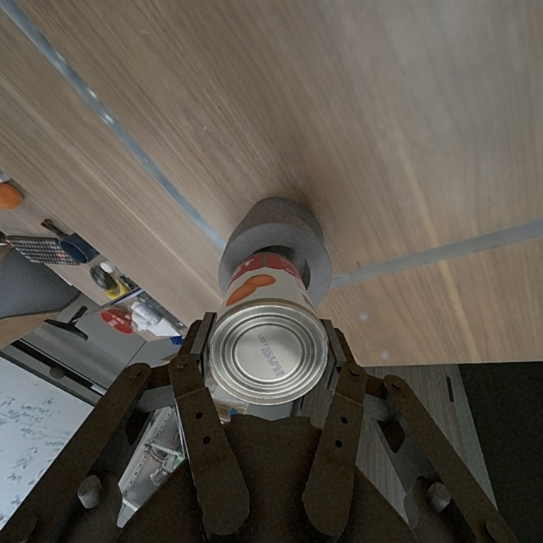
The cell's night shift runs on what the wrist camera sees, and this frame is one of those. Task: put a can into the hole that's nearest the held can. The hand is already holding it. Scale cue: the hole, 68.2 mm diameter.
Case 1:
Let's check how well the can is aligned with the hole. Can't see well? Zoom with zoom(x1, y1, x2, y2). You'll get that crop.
zoom(160, 220, 420, 480)
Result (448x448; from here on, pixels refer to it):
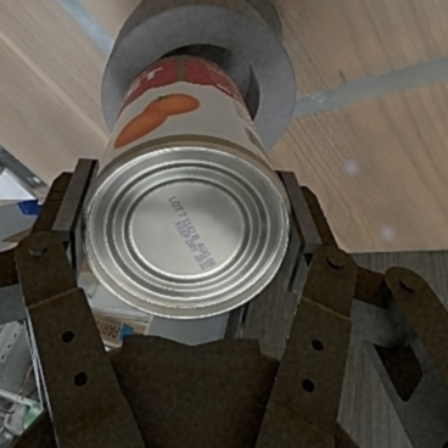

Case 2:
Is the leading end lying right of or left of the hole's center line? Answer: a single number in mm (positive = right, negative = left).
-9.6

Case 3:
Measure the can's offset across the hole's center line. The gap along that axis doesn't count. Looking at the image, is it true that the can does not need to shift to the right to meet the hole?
No

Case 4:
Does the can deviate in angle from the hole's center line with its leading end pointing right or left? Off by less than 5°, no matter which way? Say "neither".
neither

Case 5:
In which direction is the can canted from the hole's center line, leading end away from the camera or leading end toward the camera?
away

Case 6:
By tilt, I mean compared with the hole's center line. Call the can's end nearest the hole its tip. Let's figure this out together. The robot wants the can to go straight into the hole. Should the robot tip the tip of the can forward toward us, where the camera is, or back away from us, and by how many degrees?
Forward toward us, 7 degrees.

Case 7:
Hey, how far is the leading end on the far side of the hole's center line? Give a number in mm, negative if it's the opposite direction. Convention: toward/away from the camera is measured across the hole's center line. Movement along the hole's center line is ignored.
3.7

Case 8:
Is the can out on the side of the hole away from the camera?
Yes
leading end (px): [183, 113]
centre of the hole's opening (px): [199, 101]
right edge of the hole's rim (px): [260, 95]
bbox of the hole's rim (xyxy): [138, 43, 259, 152]
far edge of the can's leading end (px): [188, 167]
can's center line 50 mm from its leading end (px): [184, 158]
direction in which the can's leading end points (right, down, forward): [-0.03, -0.33, 0.94]
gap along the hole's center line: 5.0 mm
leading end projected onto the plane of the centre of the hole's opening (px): [183, 109]
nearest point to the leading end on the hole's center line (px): [200, 106]
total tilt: 7°
